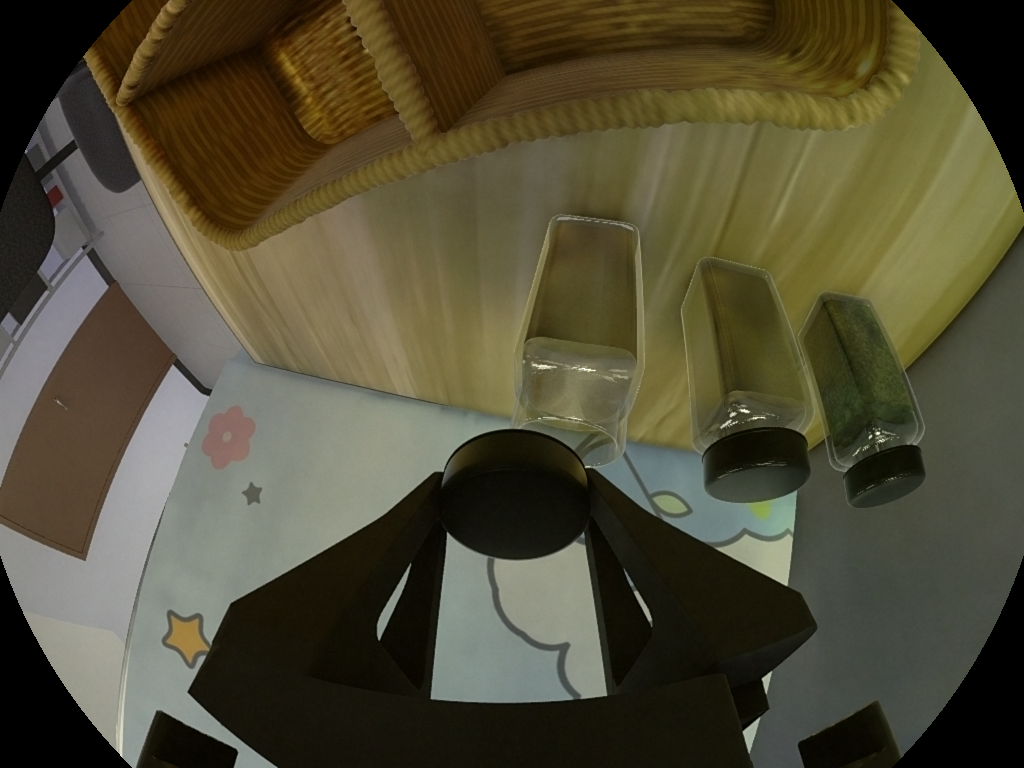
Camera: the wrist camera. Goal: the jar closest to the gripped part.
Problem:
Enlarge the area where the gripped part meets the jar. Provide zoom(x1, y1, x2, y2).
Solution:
zoom(380, 290, 700, 610)
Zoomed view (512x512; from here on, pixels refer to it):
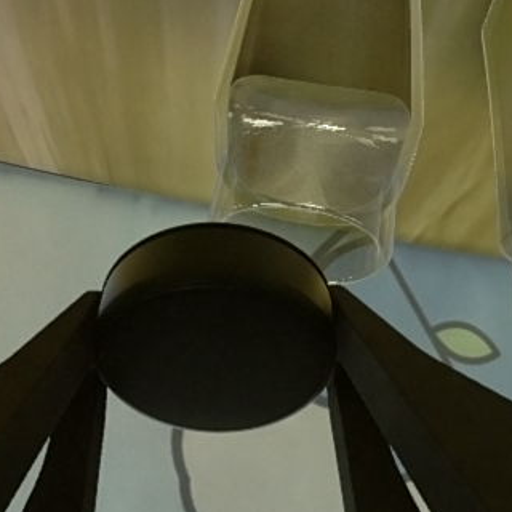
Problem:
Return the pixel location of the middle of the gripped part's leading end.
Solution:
[216, 314]
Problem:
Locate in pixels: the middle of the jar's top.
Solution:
[298, 251]
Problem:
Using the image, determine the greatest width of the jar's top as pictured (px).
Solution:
188 px
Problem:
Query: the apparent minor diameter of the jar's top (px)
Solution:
81 px
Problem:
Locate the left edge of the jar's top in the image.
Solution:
[204, 234]
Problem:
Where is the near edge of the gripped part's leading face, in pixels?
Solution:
[219, 220]
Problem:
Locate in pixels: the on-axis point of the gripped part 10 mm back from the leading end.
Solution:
[214, 354]
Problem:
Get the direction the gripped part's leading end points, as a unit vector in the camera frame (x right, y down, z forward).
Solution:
[0.04, -0.48, 0.87]
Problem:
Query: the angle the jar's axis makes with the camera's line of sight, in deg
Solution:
65°
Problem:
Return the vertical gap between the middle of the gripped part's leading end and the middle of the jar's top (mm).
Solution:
16.1 mm
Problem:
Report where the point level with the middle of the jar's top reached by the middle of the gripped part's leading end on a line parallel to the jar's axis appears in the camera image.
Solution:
[232, 238]
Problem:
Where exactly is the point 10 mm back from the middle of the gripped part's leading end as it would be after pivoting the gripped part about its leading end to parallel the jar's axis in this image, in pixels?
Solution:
[205, 364]
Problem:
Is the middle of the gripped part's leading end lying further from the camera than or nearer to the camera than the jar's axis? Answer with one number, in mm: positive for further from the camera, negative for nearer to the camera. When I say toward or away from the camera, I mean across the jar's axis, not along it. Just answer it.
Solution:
-0.3
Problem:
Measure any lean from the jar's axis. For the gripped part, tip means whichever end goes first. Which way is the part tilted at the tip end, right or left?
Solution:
Left
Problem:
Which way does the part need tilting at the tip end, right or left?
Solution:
Right
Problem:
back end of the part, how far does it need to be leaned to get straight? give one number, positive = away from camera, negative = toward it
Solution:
+28°
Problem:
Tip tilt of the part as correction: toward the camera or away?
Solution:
As correction, the tip should be tilted 28° toward the camera.
